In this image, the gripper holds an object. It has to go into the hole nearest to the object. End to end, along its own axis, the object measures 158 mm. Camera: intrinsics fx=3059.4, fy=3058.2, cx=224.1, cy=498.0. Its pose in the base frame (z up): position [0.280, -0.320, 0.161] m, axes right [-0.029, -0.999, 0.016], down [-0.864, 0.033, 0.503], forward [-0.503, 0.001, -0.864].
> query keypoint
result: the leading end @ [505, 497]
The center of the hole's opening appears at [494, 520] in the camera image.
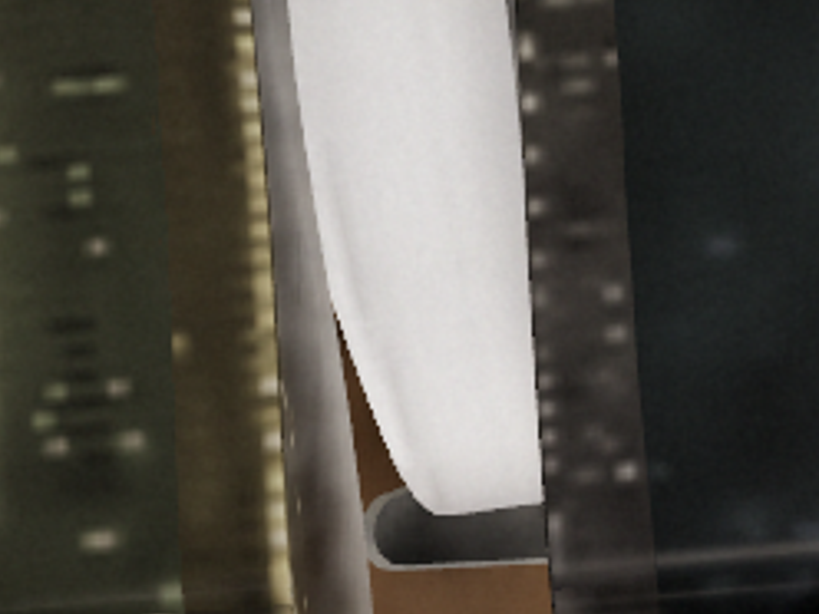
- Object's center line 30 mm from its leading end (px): [435, 169]
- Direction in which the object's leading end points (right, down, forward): [0.17, 0.42, 0.89]
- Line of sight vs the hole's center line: 35.3 degrees
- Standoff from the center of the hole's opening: 1.2 mm
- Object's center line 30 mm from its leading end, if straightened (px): [547, 51]
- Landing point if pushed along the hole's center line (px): [504, 512]
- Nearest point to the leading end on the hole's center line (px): [496, 505]
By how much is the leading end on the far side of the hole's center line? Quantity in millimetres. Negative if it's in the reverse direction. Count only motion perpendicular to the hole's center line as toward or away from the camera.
0.5
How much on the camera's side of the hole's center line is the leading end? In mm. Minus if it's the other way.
-0.5
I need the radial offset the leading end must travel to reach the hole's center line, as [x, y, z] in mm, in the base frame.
[-0.2, 0.5, 0.4]
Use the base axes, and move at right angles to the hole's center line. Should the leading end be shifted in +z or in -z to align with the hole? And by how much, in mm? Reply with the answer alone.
+z, 0.4 mm
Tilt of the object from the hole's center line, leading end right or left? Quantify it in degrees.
Right, 7.4 degrees
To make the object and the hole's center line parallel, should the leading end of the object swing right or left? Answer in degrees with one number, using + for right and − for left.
-7.4
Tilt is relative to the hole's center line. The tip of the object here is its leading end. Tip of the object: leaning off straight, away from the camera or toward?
Away
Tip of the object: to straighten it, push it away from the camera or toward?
Toward
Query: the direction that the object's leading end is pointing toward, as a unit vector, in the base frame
[-0.82, -0.16, -0.56]
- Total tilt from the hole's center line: 13.6 degrees
